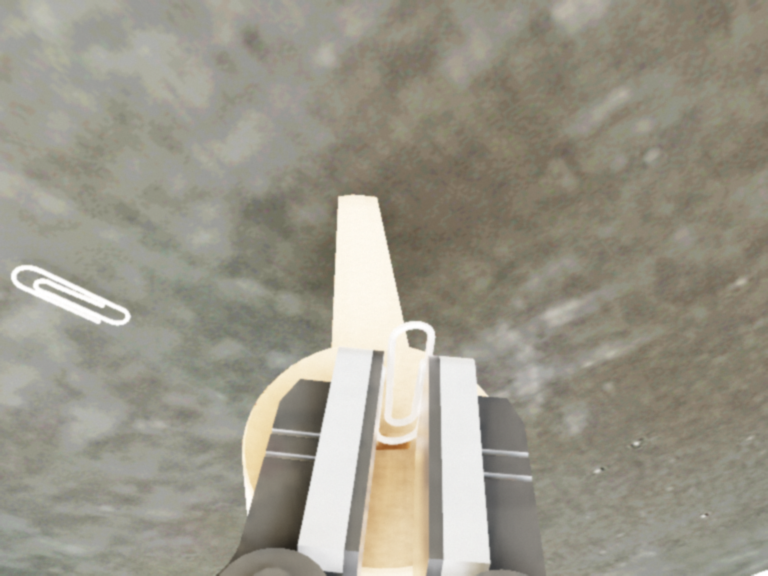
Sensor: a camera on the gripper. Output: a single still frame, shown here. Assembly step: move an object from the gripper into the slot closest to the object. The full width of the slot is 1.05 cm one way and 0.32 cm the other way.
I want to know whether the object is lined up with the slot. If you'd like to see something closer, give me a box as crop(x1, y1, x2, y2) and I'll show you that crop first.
crop(340, 290, 540, 490)
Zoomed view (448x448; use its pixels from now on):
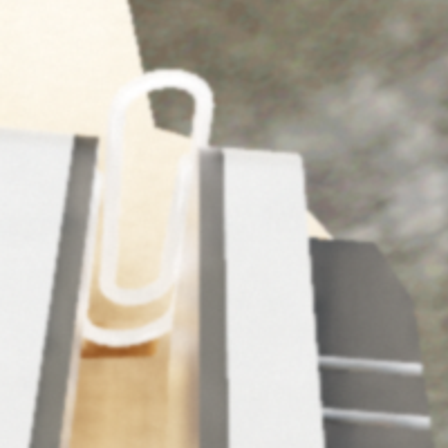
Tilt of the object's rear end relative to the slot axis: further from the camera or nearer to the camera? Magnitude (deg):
0 degrees
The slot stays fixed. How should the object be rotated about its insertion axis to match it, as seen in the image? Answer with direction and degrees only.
clockwise 5 degrees
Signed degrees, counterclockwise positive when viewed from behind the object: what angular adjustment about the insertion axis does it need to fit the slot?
-5
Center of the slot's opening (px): (87,340)
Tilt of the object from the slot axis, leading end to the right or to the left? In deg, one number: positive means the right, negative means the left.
1
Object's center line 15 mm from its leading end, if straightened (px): (145,214)
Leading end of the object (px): (125,342)
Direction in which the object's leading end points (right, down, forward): [-0.06, 0.71, 0.70]
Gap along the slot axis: 0.8 mm
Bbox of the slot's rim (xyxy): [16, 320, 158, 359]
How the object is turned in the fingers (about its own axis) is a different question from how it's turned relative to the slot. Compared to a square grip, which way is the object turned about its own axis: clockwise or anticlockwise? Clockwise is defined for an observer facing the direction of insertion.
Anticlockwise
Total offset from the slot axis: 2.9 mm
